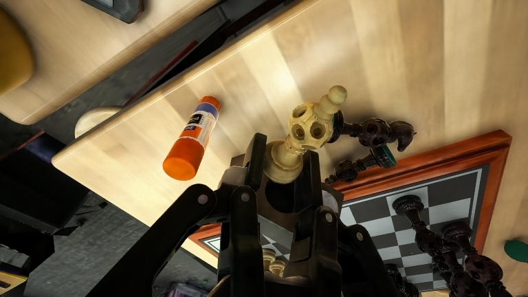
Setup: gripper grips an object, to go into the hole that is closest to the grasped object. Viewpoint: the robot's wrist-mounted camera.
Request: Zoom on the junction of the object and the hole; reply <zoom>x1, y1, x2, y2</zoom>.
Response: <zoom>140, 10, 380, 250</zoom>
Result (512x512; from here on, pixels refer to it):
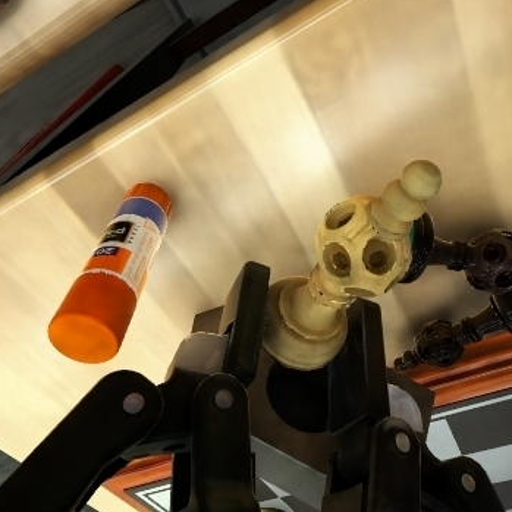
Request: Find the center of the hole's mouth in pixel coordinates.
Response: [308, 388]
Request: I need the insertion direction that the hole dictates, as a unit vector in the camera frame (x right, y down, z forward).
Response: [-0.24, 0.54, 0.80]
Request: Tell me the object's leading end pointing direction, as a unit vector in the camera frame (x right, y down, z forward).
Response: [-0.30, 0.50, 0.81]
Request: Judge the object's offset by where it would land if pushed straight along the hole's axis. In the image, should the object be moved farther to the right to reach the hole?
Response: Yes
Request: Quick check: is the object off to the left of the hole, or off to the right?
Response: It's off to the left.
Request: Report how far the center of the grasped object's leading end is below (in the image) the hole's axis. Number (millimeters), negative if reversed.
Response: -8.0
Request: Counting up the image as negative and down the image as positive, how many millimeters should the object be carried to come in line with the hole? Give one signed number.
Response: +8.0 mm
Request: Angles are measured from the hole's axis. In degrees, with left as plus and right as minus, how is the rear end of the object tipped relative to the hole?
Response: -4°
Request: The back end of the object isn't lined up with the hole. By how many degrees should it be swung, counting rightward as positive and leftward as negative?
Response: -4°
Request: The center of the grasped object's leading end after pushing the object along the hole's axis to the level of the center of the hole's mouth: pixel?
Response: [272, 364]
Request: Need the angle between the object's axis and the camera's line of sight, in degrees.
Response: 35
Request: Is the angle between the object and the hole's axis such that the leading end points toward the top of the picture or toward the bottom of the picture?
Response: Up
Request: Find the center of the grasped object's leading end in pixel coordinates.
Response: [296, 326]
